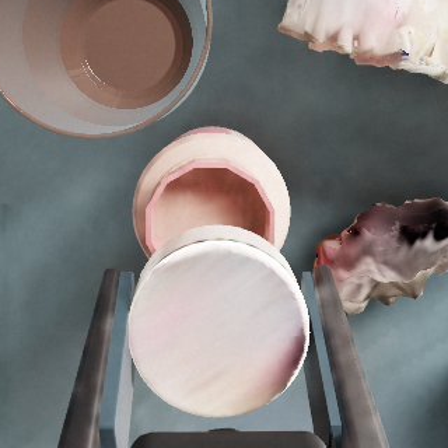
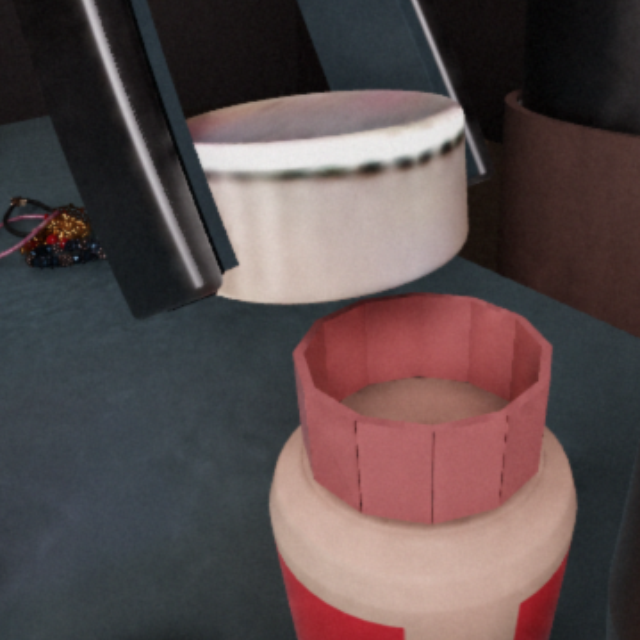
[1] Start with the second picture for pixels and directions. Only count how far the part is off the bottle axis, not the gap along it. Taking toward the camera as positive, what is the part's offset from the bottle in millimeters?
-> -11.2 mm
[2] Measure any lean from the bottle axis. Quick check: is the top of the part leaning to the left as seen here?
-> Yes.
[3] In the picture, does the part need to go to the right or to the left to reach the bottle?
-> It needs to go to the right.
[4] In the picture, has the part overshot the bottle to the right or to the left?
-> It has overshot to the left.
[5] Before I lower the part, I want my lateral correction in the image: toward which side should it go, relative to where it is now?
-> The right.
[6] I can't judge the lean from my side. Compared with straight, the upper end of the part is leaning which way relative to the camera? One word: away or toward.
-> away
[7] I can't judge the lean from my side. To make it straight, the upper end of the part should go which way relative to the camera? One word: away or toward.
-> toward
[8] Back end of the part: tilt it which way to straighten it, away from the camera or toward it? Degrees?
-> Toward the camera, 2°
